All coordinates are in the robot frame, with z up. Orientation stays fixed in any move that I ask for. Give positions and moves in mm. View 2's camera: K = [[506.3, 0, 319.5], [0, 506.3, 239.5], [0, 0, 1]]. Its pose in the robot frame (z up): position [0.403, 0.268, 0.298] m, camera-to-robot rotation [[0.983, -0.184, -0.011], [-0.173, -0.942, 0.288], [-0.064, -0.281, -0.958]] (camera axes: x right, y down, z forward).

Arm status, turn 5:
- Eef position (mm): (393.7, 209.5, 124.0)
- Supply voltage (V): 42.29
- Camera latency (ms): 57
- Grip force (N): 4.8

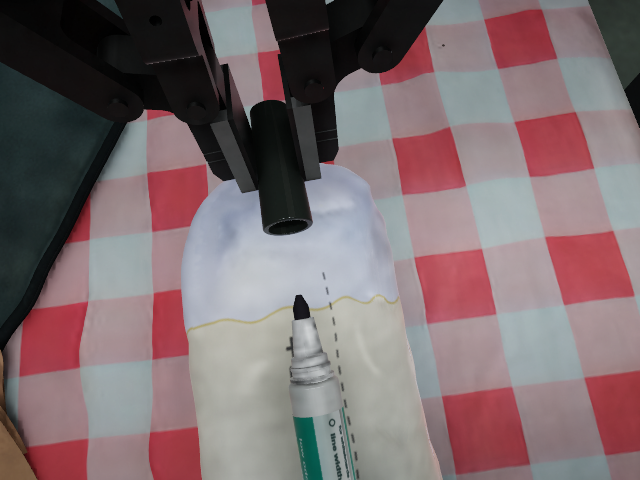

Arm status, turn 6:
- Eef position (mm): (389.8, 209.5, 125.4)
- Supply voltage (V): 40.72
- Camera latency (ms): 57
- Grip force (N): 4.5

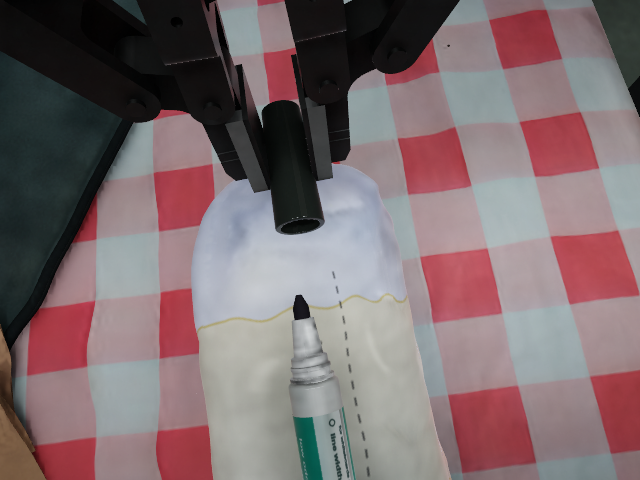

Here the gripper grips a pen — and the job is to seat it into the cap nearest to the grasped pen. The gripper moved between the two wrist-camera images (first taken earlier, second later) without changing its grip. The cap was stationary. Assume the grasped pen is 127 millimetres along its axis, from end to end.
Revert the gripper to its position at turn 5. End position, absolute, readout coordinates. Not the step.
(393.7, 209.5, 124.0)
